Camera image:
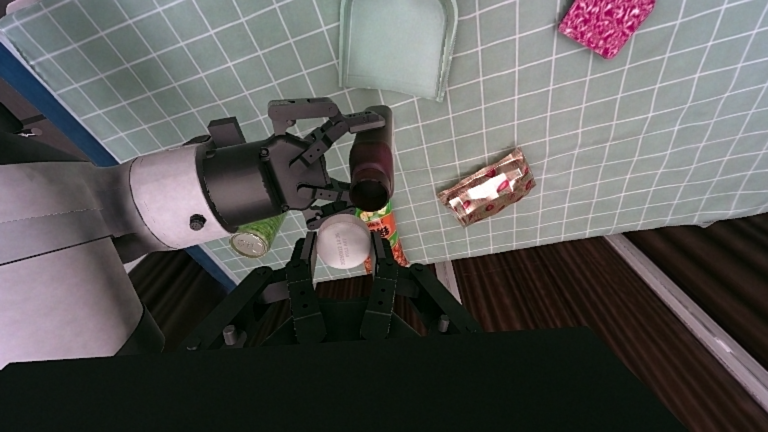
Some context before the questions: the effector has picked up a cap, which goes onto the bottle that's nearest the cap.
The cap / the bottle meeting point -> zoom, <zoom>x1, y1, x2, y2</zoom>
<zoom>280, 130, 400, 250</zoom>
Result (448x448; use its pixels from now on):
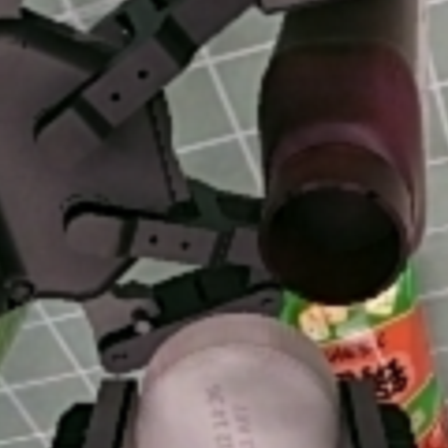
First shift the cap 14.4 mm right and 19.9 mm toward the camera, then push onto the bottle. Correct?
Not yet. Swing the cap's tail end 6° left and 12° away from the camera, pivoting on its leading end. Then make that move, and push it straight on.
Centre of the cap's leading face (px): (240, 399)
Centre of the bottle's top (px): (333, 246)
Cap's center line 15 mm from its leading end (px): (239, 439)
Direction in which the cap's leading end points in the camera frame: [-0.12, -0.46, 0.88]
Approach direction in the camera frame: [0.03, -0.62, 0.79]
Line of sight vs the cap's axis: 32°
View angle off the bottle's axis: 34°
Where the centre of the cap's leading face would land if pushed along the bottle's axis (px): (261, 303)
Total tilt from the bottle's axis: 13°
